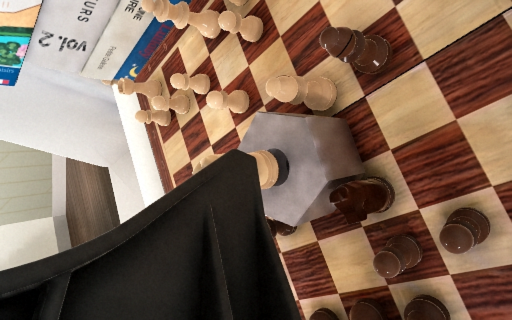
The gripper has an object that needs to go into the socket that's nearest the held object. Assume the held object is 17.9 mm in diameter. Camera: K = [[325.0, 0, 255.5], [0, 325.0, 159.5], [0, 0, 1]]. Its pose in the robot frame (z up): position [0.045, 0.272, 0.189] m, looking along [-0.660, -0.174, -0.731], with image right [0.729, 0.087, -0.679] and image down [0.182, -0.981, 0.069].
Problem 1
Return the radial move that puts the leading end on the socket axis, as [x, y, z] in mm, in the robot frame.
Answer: [-1.8, -0.1, 0.0]

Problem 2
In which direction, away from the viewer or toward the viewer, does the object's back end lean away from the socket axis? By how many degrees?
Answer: Away, 1°

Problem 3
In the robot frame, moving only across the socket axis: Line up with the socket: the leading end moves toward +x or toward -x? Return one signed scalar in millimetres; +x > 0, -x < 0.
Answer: -1.8
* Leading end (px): (264, 169)
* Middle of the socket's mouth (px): (274, 167)
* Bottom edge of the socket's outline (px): (276, 186)
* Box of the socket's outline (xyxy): [260, 148, 289, 186]
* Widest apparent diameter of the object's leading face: 38 px
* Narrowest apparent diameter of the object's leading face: 28 px
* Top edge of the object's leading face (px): (262, 150)
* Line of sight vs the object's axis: 43°
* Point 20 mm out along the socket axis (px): (245, 171)
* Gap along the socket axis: 9.2 mm
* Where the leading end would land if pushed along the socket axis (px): (277, 167)
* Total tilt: 1°
